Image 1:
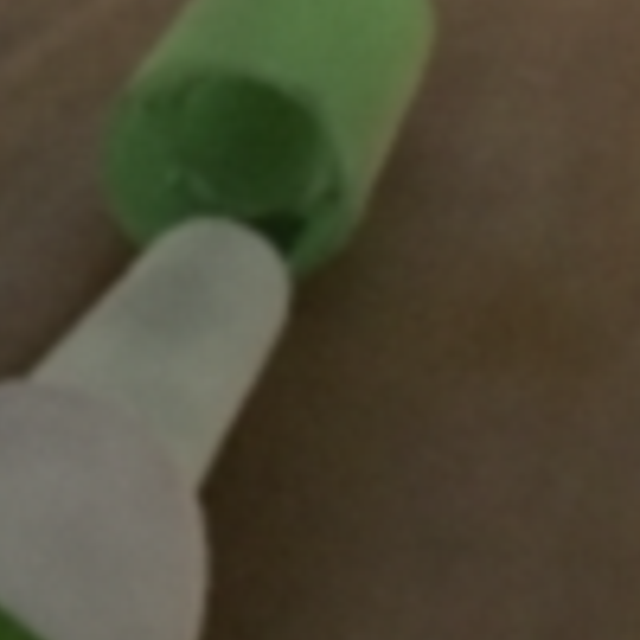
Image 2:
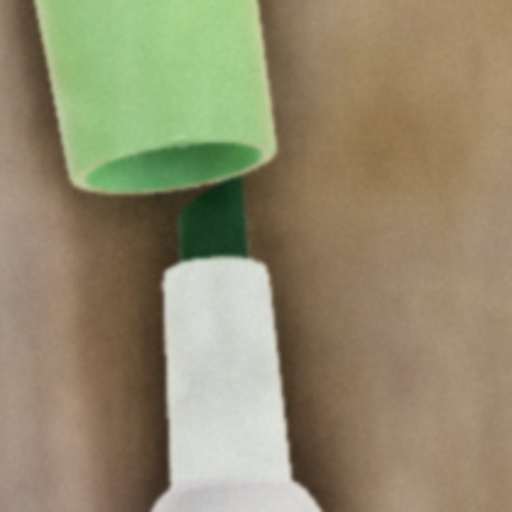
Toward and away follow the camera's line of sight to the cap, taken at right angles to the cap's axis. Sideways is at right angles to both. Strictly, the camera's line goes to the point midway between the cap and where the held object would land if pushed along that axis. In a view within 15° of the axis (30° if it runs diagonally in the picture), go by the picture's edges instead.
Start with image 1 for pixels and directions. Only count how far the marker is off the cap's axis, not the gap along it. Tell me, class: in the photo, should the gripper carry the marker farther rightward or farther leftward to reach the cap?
It should carry it farther leftward.
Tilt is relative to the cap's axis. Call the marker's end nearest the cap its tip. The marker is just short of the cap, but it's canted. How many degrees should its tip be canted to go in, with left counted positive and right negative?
+5°
